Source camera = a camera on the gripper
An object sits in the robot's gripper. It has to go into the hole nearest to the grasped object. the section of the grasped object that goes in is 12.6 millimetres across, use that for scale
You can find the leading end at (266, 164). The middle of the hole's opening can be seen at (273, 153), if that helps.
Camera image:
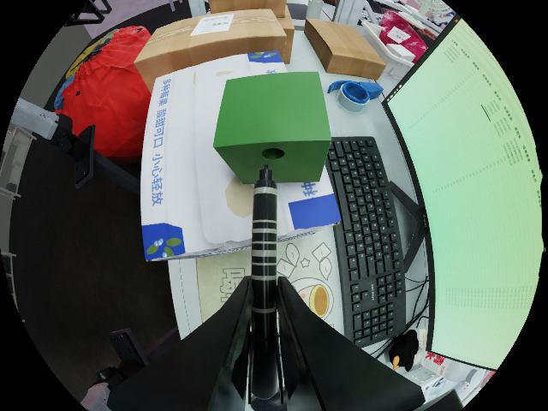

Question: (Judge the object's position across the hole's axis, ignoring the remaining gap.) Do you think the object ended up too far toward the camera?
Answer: Yes
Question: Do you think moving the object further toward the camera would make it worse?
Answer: Yes
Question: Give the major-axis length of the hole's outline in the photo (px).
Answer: 23
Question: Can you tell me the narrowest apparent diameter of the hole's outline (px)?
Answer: 11
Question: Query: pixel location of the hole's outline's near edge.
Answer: (273, 148)
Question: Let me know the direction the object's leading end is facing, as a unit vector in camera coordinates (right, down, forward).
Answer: [0.01, -0.97, 0.23]
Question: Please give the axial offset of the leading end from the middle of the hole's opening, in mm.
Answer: 9.4
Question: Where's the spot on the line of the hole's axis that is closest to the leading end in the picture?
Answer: (273, 168)
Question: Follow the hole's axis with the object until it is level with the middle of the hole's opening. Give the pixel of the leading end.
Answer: (266, 149)
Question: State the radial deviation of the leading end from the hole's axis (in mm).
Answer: 6.3
